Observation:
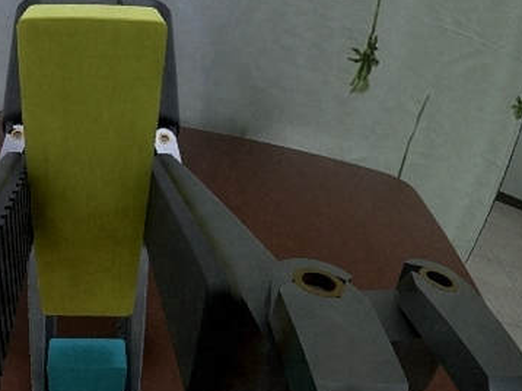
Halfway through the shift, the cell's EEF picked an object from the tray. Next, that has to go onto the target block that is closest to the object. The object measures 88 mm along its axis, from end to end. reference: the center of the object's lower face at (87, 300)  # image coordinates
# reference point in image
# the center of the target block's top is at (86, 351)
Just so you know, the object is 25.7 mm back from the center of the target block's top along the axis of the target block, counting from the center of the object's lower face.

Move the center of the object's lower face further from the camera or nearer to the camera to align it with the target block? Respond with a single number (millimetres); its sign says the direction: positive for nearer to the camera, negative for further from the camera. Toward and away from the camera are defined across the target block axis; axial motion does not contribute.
-0.7
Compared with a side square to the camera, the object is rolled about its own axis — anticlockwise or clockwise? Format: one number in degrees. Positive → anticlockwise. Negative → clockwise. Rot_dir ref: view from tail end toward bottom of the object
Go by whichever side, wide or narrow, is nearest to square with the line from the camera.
0.0
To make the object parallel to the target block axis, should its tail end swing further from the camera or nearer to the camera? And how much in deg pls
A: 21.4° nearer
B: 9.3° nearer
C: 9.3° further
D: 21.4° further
C
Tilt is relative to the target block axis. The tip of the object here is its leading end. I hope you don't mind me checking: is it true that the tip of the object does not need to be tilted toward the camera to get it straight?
No
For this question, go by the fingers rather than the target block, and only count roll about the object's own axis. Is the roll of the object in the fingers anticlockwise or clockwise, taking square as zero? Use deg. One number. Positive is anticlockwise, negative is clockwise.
-0.8
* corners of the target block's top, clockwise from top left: (49, 337), (124, 337), (126, 367), (47, 366)
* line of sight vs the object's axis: 39.3°
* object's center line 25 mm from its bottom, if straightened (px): (88, 234)
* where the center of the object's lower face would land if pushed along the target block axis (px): (86, 353)
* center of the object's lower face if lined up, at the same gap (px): (88, 298)
